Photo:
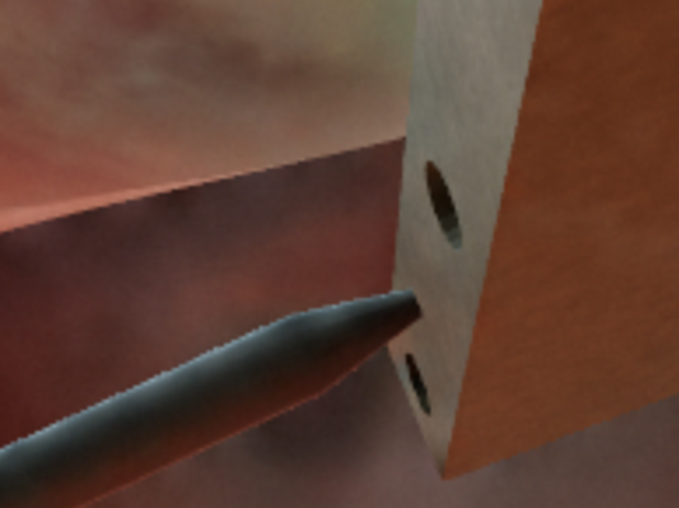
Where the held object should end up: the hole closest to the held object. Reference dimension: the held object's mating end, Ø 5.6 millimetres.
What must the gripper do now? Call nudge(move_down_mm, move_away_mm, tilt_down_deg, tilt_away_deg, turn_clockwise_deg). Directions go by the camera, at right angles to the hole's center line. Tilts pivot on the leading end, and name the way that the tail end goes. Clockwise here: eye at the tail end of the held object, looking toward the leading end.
nudge(-5.4, -2.7, -5, -5, 0)
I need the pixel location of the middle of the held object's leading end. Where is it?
[417, 302]
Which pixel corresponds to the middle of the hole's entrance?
[443, 205]
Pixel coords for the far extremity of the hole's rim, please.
[433, 210]
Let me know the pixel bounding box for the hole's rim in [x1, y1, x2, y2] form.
[425, 160, 461, 251]
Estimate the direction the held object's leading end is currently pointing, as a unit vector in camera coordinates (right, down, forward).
[0.91, -0.40, 0.14]
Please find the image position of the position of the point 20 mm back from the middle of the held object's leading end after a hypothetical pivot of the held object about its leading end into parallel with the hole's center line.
[125, 404]
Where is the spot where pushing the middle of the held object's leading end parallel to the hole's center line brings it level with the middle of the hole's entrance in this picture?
[461, 286]
